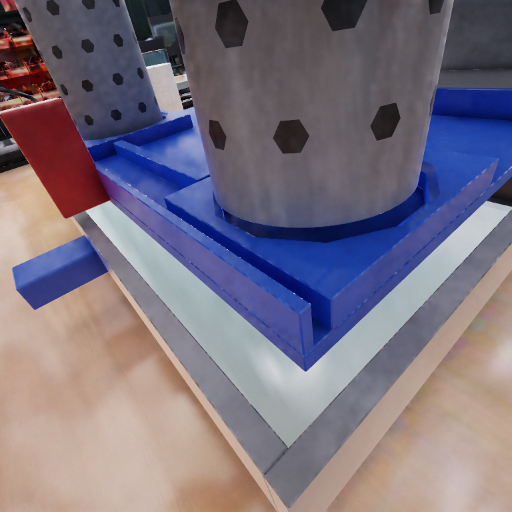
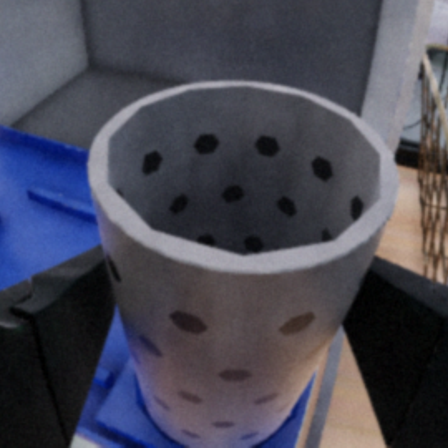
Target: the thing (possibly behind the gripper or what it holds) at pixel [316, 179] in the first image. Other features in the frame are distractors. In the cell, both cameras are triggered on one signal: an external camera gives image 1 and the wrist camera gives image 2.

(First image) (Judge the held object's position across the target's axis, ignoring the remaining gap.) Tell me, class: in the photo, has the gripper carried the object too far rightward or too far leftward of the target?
It has carried it too far leftward.

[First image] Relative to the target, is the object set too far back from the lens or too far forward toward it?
Too far forward toward the lens, 3.7 mm.
